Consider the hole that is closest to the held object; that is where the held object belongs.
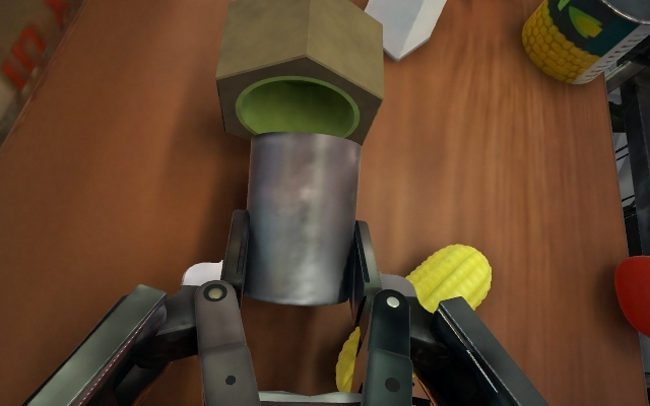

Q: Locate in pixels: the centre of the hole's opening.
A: [297, 117]

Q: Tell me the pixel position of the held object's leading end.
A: [307, 144]

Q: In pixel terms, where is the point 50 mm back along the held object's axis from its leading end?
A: [297, 267]

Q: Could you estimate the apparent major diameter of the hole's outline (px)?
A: 114 px

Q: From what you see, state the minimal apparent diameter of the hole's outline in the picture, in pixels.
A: 65 px

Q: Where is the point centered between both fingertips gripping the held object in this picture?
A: [299, 231]

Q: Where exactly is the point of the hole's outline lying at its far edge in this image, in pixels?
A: [296, 145]

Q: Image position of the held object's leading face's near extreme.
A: [308, 132]

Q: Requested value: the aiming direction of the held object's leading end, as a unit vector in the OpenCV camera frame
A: [0.08, -1.00, 0.06]

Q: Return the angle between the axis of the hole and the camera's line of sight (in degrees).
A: 56°

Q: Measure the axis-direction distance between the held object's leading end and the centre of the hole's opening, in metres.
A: 0.0104 m

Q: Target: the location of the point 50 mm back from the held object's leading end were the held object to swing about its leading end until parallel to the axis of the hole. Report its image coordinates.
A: [299, 264]

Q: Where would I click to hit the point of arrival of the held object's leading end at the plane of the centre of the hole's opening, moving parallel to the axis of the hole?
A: [308, 123]

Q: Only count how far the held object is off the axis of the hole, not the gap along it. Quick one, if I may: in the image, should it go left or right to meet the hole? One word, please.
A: left

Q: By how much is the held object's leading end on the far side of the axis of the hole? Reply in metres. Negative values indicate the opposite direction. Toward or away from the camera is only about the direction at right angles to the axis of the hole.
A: 0.0039

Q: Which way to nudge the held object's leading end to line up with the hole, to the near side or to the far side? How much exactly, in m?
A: near side, 0.0039 m

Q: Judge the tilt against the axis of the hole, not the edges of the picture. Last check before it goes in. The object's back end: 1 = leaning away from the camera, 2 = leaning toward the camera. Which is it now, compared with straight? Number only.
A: 1

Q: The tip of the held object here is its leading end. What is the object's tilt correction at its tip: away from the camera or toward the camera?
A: The tip needs 18° away from the camera.

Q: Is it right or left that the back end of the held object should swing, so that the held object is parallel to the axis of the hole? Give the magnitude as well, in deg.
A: right, 1°
